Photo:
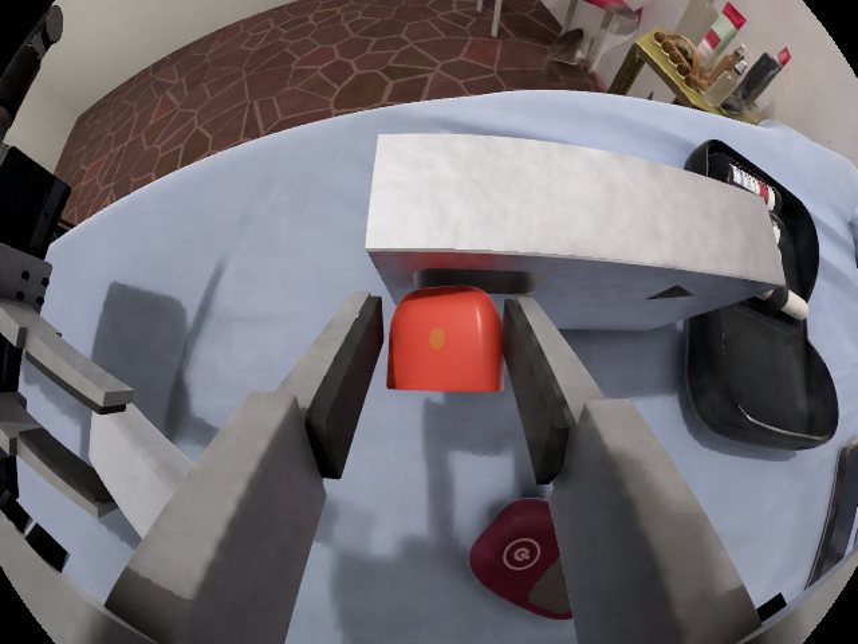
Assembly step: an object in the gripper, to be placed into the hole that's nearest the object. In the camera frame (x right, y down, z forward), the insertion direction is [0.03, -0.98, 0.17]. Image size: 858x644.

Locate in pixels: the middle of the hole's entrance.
(477, 282)

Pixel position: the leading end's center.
(447, 290)

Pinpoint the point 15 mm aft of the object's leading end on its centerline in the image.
(446, 348)

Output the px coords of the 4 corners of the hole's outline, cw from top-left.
(410, 267), (551, 273), (529, 295), (416, 291)

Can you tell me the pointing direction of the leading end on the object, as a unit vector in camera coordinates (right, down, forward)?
[0.02, -0.98, 0.17]

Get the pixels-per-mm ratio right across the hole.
3.8

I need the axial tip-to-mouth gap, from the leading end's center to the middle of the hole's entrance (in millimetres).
2.3

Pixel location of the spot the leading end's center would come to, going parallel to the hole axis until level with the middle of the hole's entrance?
(447, 281)

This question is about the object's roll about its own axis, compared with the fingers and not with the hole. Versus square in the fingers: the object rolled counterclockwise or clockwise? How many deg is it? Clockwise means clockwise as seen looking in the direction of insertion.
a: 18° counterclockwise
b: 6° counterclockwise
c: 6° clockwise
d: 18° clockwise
a

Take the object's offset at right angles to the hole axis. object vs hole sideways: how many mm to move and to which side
7.9 mm, right

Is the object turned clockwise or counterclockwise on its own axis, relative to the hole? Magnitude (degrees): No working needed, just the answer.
18° counterclockwise

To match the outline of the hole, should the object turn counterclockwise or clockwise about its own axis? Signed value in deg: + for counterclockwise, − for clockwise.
-18

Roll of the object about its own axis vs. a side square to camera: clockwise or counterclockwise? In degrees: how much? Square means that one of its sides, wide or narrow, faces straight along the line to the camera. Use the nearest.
17° counterclockwise

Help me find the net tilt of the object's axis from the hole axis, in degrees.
1
